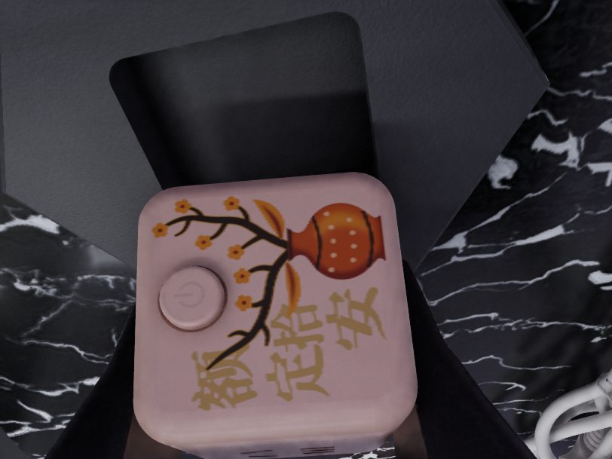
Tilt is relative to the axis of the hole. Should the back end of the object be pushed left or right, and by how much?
Left, 2°
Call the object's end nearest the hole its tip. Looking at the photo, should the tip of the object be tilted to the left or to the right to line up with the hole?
To the right.
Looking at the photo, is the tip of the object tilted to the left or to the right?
To the left.
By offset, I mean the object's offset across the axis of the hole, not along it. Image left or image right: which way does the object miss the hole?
Image right
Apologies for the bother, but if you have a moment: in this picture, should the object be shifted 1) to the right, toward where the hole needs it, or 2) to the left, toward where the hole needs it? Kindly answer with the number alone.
2
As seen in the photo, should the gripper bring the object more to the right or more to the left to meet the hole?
It should bring it more to the left.
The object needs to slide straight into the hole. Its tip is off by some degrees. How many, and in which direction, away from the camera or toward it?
20 degrees, toward the camera.
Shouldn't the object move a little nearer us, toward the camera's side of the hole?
Yes
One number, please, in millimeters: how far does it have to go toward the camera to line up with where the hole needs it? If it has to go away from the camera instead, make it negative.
+18 mm
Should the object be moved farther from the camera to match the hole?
No
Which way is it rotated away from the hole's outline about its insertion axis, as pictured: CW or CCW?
CW
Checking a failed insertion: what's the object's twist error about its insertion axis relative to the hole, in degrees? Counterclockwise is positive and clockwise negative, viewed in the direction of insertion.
-7°
